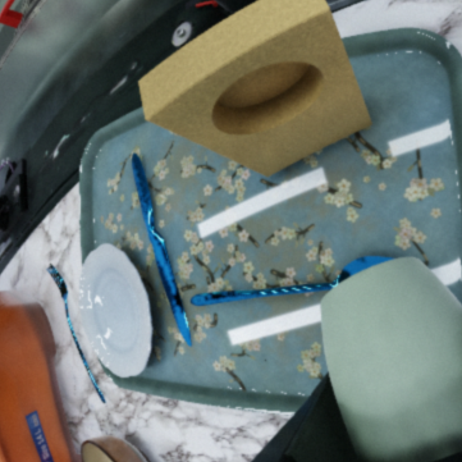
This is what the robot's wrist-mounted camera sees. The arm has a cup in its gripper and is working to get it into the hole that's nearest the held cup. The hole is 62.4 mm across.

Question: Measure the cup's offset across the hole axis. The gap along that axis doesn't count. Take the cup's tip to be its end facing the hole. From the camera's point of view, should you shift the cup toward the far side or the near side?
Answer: The far side
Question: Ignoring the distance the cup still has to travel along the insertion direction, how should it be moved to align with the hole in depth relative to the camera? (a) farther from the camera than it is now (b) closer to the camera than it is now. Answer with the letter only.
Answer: a
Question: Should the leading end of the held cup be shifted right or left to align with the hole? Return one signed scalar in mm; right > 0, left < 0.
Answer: -10.4
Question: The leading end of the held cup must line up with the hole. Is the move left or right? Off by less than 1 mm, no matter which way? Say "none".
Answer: Left
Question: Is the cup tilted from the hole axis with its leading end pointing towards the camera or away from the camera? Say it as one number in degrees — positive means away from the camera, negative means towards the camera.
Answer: 16
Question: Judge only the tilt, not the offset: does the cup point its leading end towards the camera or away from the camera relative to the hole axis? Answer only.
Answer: Away
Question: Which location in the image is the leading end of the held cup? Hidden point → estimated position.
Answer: [370, 283]
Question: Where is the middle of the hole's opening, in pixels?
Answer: [269, 101]
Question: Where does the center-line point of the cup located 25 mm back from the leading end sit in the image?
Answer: [393, 333]
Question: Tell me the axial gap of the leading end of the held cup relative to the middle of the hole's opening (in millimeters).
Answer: 108.2
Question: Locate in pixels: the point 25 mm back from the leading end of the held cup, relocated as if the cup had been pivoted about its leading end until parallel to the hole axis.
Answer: [393, 333]
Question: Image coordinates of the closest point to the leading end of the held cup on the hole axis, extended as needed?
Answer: [349, 292]
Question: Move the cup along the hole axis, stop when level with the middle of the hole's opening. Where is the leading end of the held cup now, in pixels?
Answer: [284, 86]
